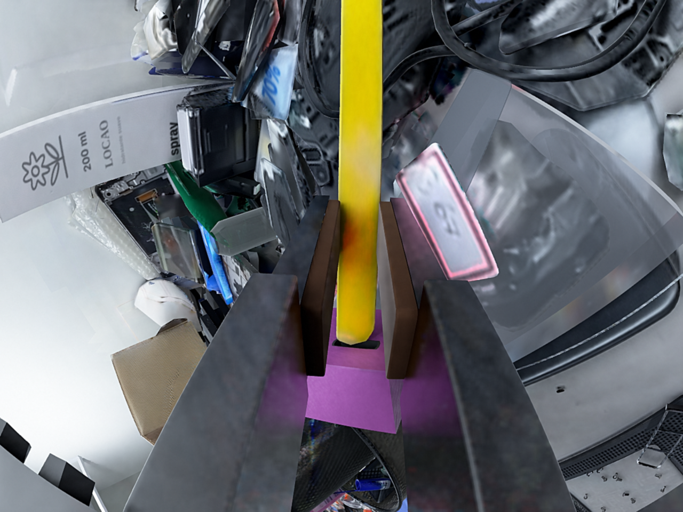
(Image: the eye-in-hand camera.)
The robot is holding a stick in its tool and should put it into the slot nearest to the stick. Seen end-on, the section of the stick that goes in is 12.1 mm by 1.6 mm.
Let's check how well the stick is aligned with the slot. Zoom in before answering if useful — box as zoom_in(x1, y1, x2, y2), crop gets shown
zoom_in(290, 220, 450, 380)
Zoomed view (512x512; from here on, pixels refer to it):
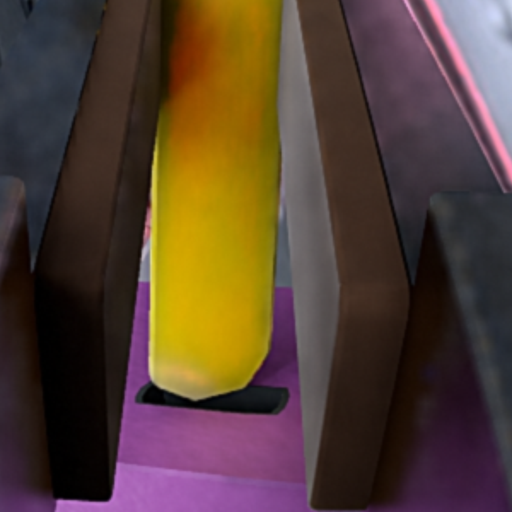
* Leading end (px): (205, 398)
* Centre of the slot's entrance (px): (211, 396)
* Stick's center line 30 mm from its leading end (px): (214, 132)
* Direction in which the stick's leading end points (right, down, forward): [-0.01, 0.91, 0.40]
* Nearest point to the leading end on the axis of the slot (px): (211, 397)
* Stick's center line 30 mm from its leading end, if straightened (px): (150, 127)
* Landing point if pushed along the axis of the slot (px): (205, 397)
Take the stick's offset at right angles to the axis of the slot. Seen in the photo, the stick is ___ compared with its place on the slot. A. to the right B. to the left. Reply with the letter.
B
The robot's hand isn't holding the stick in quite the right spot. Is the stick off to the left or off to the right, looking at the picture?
It's off to the left.
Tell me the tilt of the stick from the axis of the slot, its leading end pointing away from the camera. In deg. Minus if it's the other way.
5.4
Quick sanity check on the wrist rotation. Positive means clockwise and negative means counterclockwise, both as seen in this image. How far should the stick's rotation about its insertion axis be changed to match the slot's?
26.5°
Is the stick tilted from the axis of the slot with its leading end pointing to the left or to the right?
Left
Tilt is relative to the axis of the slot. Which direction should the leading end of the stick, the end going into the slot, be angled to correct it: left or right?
right
